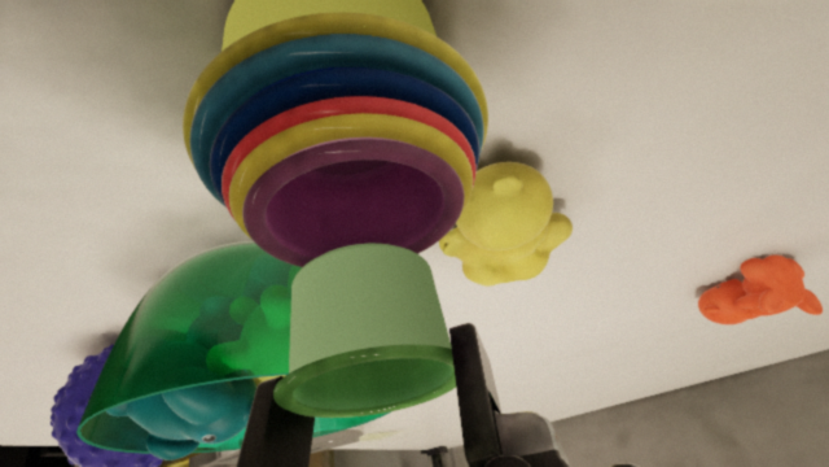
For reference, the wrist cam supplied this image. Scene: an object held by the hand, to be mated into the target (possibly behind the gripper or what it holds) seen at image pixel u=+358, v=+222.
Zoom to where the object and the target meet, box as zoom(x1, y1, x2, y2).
zoom(200, 47, 620, 467)
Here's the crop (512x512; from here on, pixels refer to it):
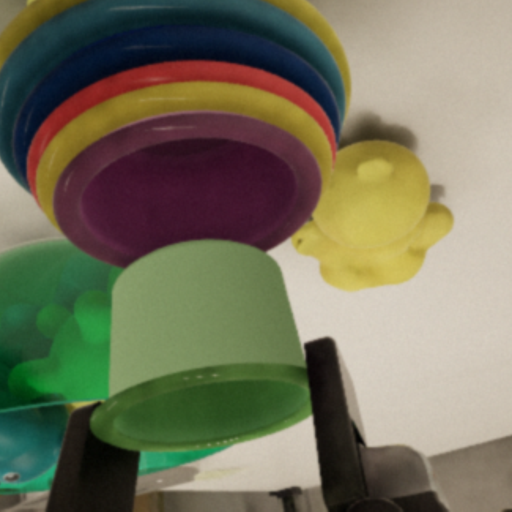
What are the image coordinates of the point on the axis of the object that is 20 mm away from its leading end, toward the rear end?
(206, 351)
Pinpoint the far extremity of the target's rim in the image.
(199, 266)
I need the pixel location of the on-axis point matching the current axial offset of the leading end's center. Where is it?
(194, 219)
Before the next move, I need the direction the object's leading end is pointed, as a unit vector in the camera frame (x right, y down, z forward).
[-0.16, -0.81, 0.56]
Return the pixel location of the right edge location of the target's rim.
(302, 200)
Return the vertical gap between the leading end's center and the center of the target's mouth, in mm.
1.6 mm
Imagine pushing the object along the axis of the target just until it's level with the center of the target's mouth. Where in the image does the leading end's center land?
(197, 275)
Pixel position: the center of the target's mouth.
(193, 213)
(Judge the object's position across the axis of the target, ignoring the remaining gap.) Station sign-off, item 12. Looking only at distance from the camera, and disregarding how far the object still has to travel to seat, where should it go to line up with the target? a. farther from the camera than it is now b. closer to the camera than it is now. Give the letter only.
b
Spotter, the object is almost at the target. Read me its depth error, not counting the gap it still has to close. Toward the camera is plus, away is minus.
-30.1 mm
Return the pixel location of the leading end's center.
(198, 281)
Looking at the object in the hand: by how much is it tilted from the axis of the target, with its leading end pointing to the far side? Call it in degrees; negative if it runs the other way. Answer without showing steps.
3
